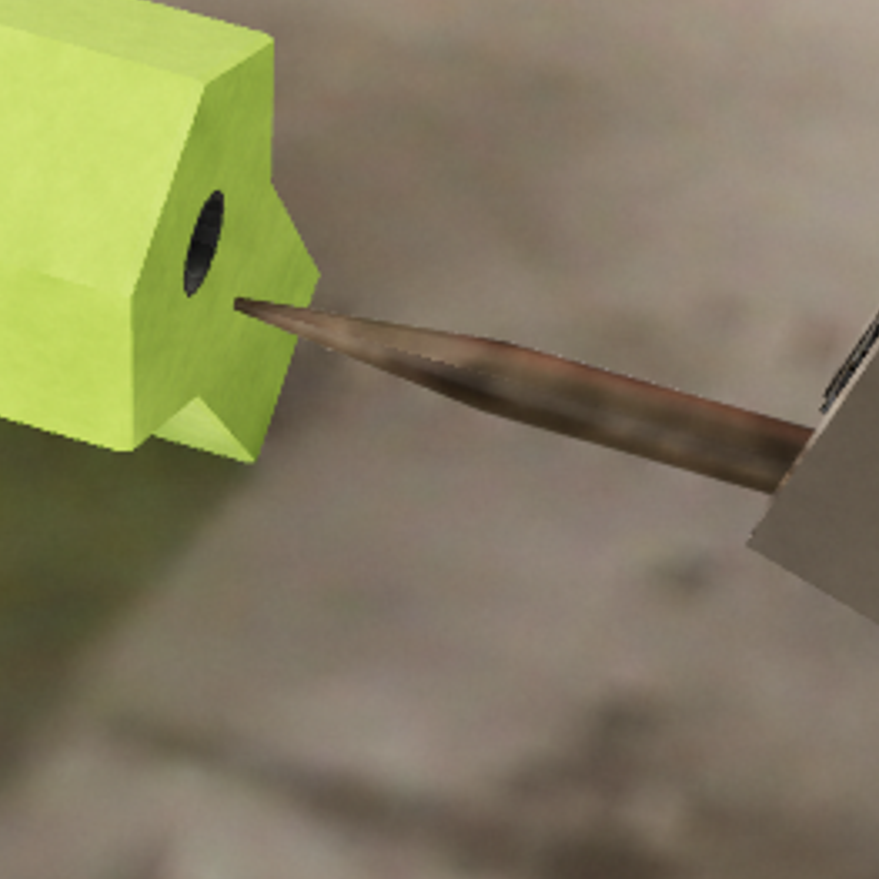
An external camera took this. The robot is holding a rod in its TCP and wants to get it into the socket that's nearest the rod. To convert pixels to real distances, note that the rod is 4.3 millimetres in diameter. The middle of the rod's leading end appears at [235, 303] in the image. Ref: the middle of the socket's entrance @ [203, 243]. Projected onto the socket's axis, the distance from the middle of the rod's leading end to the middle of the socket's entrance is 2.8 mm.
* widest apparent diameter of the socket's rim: 95 px
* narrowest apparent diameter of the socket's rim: 24 px
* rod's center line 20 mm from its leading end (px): [559, 395]
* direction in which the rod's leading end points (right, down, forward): [-0.95, -0.26, 0.17]
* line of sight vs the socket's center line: 76°
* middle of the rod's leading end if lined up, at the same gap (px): [248, 255]
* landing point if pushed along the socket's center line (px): [190, 290]

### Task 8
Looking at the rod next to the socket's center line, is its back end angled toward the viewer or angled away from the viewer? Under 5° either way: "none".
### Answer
none
